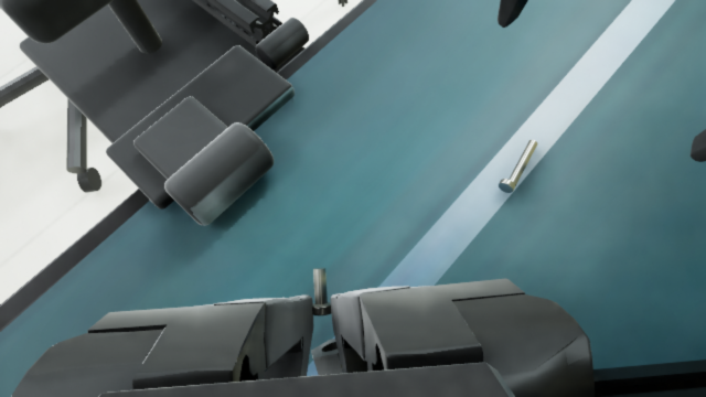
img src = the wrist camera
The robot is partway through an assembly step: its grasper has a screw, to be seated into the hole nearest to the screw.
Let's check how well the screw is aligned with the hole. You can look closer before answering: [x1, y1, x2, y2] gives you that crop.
[260, 220, 410, 370]
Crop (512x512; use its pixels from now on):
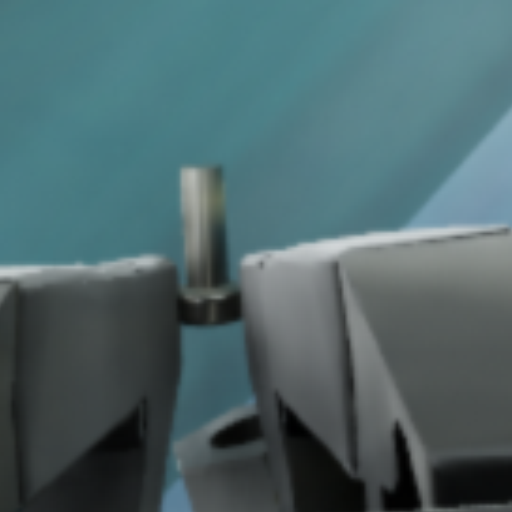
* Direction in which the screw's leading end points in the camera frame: [0.05, 1.00, 0.00]
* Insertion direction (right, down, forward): [0.30, 0.95, 0.02]
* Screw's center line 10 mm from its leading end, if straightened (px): (178, 217)
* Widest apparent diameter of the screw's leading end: 73 px
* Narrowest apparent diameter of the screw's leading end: 18 px
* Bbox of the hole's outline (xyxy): [209, 411, 288, 448]
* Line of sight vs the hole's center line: 73°
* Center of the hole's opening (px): (248, 429)
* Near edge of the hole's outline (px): (252, 441)
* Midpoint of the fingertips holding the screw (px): (209, 292)
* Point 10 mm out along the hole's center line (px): (216, 327)
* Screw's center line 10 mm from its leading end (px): (205, 211)
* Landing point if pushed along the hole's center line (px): (246, 429)
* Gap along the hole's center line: 0.0109 m
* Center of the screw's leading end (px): (211, 318)
